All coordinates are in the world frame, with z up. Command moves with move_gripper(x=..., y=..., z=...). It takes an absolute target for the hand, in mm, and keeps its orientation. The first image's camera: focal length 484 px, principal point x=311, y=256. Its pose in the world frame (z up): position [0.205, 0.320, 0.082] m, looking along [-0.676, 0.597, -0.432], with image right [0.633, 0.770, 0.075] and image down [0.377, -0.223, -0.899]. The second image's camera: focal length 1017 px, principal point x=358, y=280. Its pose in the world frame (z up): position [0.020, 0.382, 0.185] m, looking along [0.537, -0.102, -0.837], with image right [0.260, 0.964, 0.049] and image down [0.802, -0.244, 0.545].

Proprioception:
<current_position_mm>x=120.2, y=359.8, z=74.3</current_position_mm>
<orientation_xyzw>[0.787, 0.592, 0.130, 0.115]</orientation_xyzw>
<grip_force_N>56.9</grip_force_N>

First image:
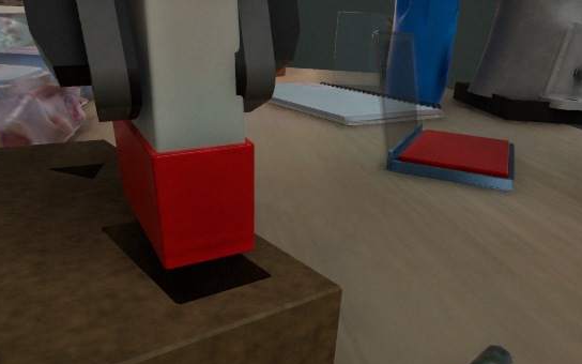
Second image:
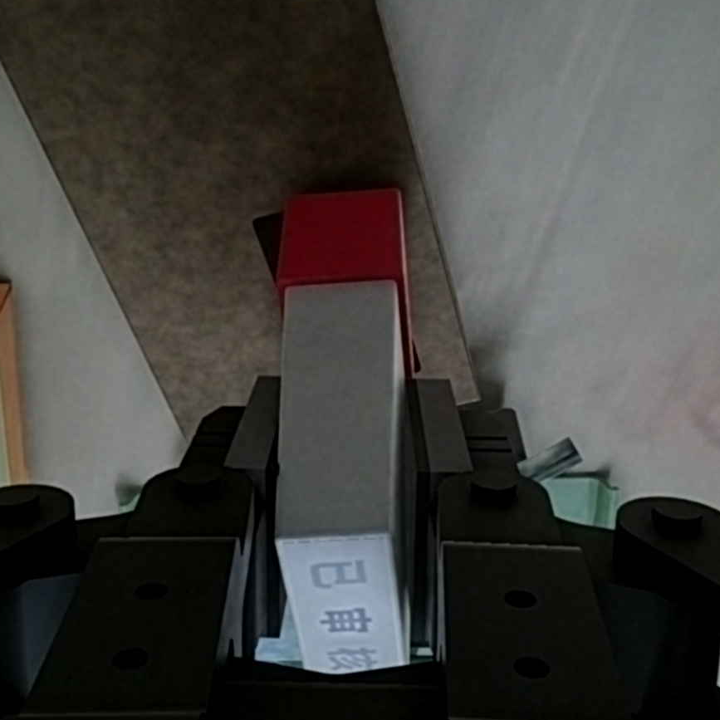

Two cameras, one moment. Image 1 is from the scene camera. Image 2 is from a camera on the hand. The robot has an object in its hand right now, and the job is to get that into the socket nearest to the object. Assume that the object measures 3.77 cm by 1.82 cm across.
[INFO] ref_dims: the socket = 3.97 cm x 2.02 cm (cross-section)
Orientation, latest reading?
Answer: [0.787, 0.592, 0.130, 0.115]
